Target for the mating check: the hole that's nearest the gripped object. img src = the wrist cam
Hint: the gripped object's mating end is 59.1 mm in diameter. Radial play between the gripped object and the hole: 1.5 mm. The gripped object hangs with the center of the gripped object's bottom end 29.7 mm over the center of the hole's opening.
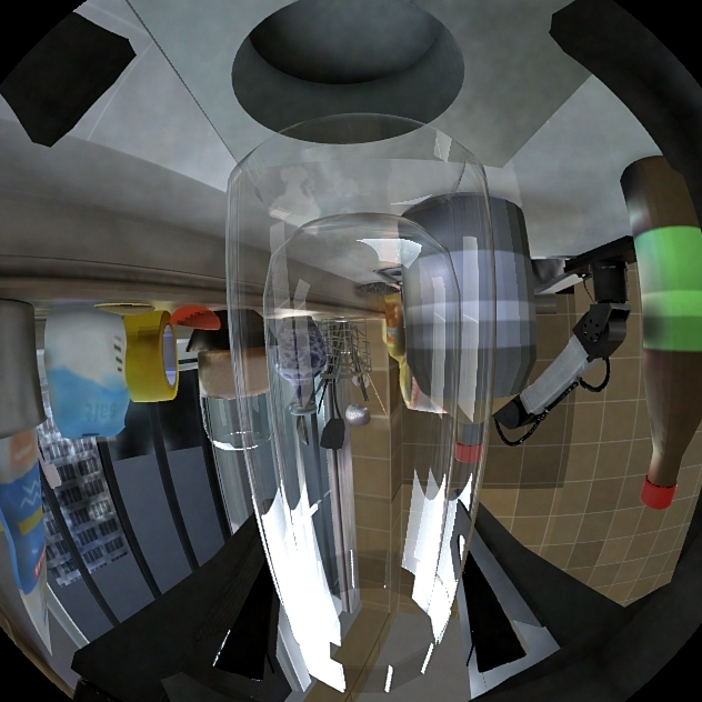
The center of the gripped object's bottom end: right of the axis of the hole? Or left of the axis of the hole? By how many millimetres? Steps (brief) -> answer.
Leading end at (356, 173), hole at (349, 84)
Gap along the axis ≈ 29.7 mm
Pushed straight in, it lands at (349, 90)
Its miss has a component of 0.2 px right
Scale that way ≈ 3.69 px/mm
Offset = 0.2 / 3.69 = 0.1 mm
Final answer: Right, 0.1 mm
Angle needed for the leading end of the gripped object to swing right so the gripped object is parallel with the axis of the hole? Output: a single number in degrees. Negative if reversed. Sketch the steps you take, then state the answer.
Leading end at (356, 173)
50 mm back along its center line: (364, 382)
If it were straight, that would be at (368, 386)
The difference has a component of 4.4 px left
At about 4.4 px/mm, that's 4.4 / 4.4 = 1.0 mm
Its back end leans asin(1.0 / 50) = 1° that way, so its leading end points right
Final answer: -1
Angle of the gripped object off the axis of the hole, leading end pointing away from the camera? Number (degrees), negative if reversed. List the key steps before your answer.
If it were straight, the gripped object would be seen about 60° from end-on
It's seen about 65° from end-on
Its back end leans 65 - 60 = 5° away from the camera, so its leading end points towards the camera
Final answer: -5
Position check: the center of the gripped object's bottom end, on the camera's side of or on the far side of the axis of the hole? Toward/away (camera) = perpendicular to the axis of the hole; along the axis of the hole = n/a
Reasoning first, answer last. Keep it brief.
Leading end at (356, 173), hole at (349, 84)
Gap along the axis ≈ 29.7 mm
Pushed straight in, it lands at (349, 90)
Its miss has a component of 6.3 px away from the camera
Scale that way ≈ 2.35 px/mm
Offset = 6.3 / 2.35 = 2.7 mm
Final answer: Far side
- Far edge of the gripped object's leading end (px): (358, 207)
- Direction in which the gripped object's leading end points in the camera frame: [-0.04, -0.99, -0.16]
